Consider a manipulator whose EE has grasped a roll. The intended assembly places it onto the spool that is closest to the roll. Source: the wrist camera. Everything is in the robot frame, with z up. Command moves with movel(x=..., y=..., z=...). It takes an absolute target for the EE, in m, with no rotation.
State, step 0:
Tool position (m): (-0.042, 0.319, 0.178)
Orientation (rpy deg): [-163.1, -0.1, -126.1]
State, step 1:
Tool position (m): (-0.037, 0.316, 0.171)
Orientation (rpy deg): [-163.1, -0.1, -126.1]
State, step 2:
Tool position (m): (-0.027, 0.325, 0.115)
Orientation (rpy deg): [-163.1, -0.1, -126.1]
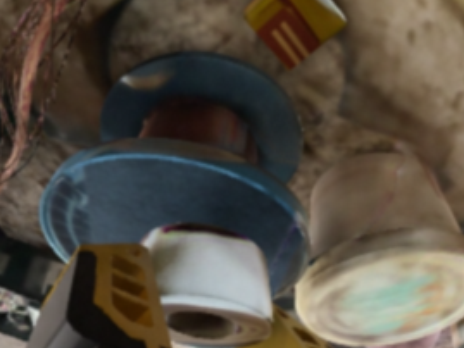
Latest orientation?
[-163.1, -0.1, -126.1]
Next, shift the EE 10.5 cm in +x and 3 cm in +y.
movel(x=0.078, y=0.355, z=0.115)
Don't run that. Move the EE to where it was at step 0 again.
movel(x=-0.042, y=0.319, z=0.178)
